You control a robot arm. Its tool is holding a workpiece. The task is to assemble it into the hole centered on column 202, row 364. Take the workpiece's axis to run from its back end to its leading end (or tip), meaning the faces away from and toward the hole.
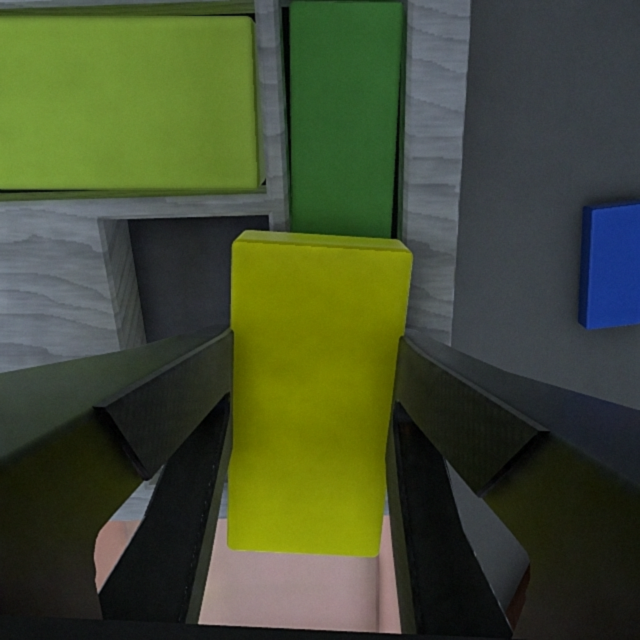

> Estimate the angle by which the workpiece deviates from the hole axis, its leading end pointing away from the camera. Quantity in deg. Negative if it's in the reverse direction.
+4
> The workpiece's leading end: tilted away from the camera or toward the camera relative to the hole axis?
away
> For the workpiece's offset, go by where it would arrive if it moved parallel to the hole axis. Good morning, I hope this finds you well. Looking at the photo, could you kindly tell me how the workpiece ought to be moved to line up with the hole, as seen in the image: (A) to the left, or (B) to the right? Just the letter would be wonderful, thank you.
A
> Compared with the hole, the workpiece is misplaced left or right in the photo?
Right
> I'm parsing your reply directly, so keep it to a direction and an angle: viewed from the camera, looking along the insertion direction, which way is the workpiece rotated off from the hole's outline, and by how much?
clockwise 5°
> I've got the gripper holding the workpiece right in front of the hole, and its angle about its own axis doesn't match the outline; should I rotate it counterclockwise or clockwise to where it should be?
Rotate it 5° counterclockwise.
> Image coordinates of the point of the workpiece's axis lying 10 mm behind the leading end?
(312, 407)
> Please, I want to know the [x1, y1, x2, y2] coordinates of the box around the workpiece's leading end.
[235, 228, 402, 516]
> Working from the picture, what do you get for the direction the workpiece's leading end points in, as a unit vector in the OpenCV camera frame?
[0.00, -0.29, 0.96]
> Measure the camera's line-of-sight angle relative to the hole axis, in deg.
29°
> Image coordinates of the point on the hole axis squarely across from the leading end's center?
(193, 382)
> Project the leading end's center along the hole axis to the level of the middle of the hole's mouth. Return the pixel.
(313, 366)
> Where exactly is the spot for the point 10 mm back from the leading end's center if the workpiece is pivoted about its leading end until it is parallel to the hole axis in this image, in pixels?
(311, 411)
